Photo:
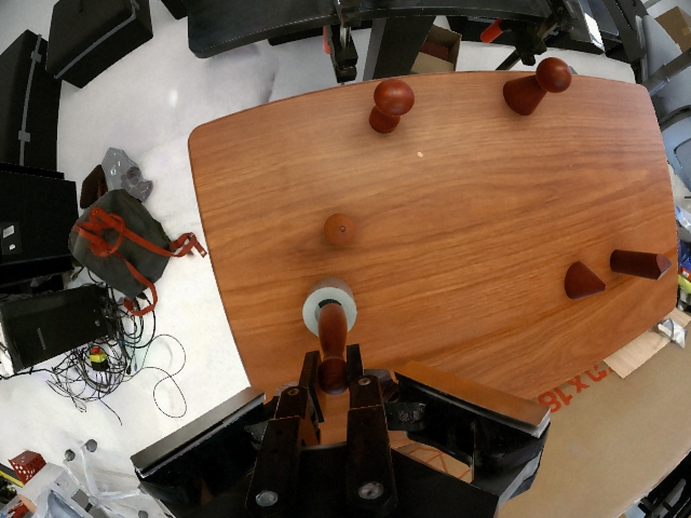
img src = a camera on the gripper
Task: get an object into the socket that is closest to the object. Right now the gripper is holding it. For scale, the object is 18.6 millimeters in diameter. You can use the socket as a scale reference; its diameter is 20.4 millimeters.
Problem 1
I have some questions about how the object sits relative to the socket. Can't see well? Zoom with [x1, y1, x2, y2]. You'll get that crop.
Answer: [280, 270, 400, 390]
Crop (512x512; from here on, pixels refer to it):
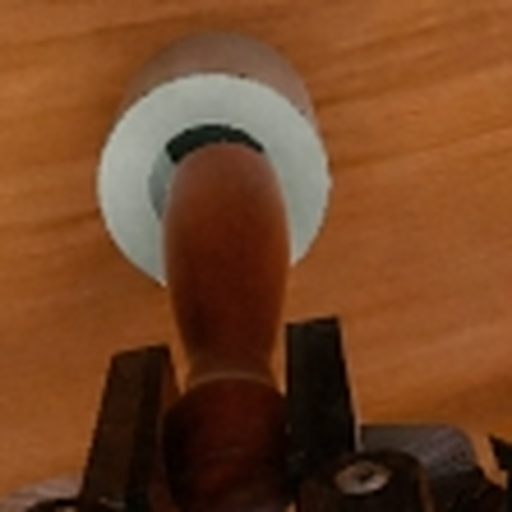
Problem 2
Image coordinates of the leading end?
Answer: (224, 191)
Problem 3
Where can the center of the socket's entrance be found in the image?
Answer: (213, 187)
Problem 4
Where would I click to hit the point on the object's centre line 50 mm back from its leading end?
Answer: (231, 385)
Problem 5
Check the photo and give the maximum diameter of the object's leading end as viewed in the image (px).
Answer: 114 px
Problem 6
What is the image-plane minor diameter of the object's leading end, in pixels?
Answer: 99 px
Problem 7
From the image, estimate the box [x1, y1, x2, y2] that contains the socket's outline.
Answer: [149, 124, 277, 247]
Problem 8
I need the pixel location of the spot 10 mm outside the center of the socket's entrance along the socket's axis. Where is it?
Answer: (212, 205)
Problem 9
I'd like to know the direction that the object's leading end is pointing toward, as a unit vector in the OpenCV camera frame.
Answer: [-0.06, -0.31, 0.95]
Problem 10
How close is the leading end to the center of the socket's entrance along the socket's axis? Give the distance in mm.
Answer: Can't tell exactly at this size: probably 0 to 14 mm. A closer look would settle it.
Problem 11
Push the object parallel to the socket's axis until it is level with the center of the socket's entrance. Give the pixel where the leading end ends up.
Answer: (224, 186)
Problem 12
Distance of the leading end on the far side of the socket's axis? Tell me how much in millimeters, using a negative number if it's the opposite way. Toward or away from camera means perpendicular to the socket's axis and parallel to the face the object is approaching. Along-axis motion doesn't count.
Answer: -0.2
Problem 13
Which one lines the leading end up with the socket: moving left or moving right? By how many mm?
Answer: left, 1.7 mm
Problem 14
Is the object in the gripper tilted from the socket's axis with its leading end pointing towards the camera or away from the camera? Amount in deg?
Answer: towards, 12.4°
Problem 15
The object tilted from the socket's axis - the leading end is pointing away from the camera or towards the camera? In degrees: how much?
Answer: towards, 12.4°
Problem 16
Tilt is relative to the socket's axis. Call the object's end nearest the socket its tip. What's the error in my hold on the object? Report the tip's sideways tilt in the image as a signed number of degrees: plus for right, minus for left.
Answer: -1.7°
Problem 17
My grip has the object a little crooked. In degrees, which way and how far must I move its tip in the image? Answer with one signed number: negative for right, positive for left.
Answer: -1.7°
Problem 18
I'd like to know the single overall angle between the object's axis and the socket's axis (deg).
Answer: 12.6°
